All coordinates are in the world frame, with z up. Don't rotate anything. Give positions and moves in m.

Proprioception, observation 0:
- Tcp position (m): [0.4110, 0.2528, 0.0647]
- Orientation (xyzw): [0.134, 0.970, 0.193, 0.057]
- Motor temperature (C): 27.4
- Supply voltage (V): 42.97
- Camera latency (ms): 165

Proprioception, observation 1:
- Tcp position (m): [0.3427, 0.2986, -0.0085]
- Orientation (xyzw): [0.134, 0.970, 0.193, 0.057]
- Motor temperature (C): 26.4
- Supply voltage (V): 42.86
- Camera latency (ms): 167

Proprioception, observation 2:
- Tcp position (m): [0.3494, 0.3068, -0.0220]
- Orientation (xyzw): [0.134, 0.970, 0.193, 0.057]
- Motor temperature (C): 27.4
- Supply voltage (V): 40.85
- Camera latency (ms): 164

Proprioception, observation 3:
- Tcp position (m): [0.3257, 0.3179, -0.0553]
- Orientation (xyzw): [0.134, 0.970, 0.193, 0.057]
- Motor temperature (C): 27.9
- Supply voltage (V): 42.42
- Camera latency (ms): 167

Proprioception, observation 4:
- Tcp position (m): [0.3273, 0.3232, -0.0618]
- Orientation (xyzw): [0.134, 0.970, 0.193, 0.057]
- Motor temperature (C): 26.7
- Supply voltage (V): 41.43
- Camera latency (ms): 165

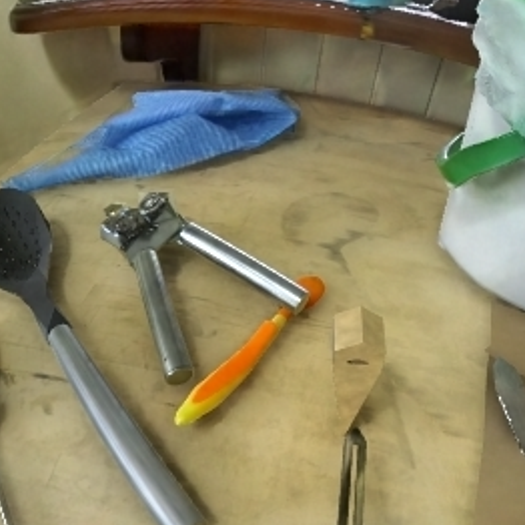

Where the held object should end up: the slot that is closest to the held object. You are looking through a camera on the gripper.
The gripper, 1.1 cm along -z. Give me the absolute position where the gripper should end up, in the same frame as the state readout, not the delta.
[0.3273, 0.3232, -0.0728]

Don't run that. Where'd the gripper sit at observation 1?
[0.3427, 0.2986, -0.0085]
